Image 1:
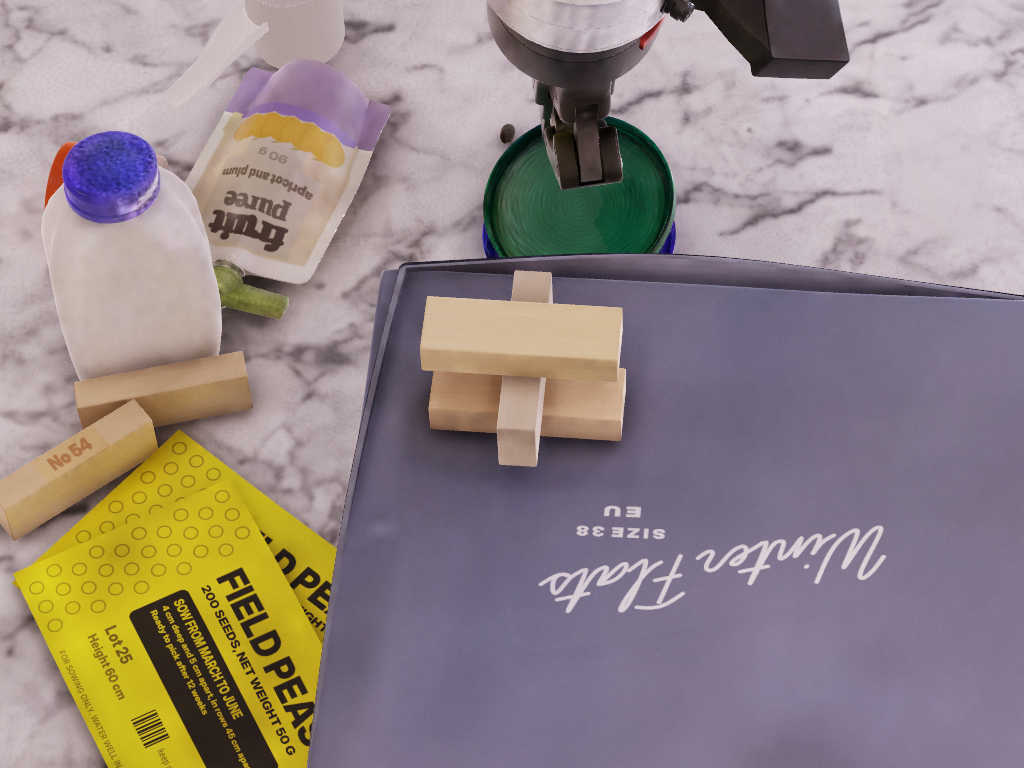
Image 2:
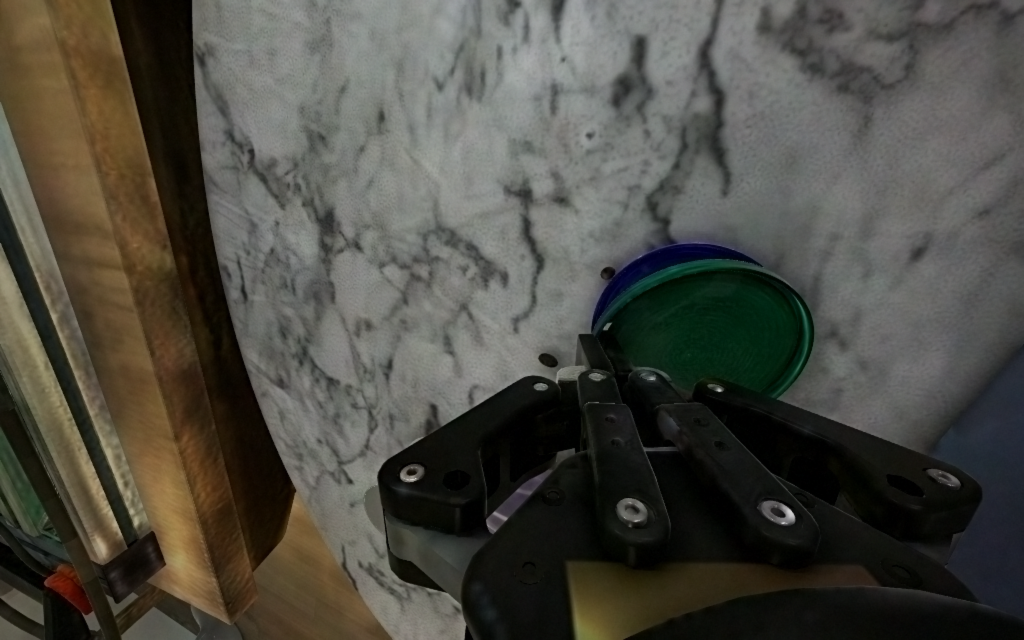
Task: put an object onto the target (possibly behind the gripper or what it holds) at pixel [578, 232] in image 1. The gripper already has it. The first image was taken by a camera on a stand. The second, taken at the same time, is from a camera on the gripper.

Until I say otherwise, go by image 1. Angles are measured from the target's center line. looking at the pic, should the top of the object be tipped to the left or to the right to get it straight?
right
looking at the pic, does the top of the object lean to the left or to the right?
left
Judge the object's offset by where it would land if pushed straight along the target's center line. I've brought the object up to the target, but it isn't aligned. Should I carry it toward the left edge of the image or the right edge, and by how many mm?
The left edge, 1.3 mm
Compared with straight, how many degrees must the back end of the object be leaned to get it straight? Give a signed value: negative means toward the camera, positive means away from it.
+14.5°
